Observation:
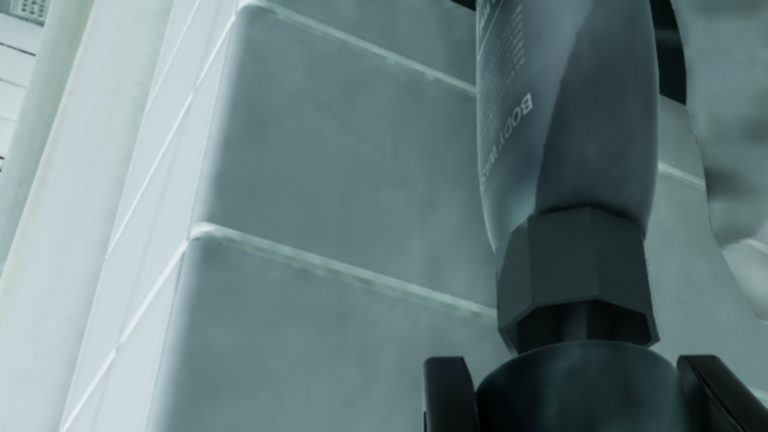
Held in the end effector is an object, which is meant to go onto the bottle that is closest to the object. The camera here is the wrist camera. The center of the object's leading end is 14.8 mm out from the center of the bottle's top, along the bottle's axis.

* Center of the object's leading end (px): (574, 385)
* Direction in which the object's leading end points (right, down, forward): [-0.01, -0.81, 0.59]
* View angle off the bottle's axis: 62 degrees
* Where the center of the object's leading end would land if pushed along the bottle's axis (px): (567, 311)

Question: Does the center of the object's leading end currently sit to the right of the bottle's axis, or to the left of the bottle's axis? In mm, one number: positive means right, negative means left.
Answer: -1.9

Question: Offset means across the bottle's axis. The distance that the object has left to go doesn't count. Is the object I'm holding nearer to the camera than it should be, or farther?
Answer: It's nearer than it should be.

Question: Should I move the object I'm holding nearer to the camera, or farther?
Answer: I should move it farther.

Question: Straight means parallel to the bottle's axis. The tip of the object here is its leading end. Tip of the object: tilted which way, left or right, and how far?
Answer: 3° to the left

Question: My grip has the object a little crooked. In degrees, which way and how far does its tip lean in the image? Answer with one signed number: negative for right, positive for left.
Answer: 3°
